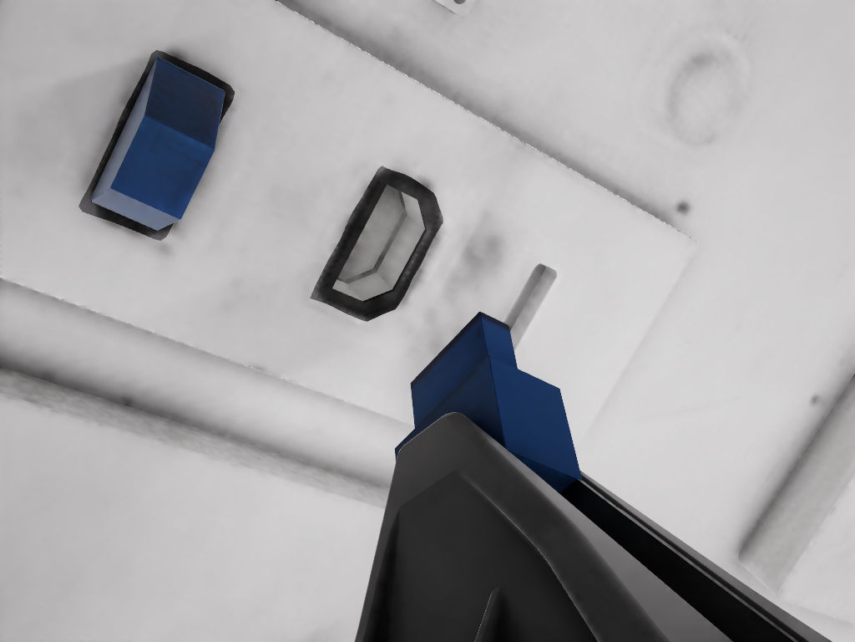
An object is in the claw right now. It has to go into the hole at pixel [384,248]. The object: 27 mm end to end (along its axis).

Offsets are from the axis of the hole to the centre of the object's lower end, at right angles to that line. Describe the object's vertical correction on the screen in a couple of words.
Move it up
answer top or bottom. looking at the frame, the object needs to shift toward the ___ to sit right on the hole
top
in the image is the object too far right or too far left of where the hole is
too far right
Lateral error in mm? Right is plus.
5 mm
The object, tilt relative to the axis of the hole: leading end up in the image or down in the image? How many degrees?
up, 19°
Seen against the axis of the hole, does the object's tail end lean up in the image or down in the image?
down
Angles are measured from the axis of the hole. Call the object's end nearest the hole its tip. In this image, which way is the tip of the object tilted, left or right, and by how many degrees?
Right, 16 degrees
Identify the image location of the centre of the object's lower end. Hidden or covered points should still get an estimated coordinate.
(466, 358)
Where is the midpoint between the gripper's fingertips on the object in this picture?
(472, 445)
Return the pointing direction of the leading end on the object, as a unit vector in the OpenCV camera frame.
[-0.08, -0.68, 0.73]
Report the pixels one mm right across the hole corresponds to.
6.2
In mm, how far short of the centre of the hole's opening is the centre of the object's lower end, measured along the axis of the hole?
21 mm
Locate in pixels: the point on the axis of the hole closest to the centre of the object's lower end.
(436, 297)
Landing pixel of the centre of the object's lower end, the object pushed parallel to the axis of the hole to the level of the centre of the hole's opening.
(413, 304)
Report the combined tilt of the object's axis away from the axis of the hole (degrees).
25°
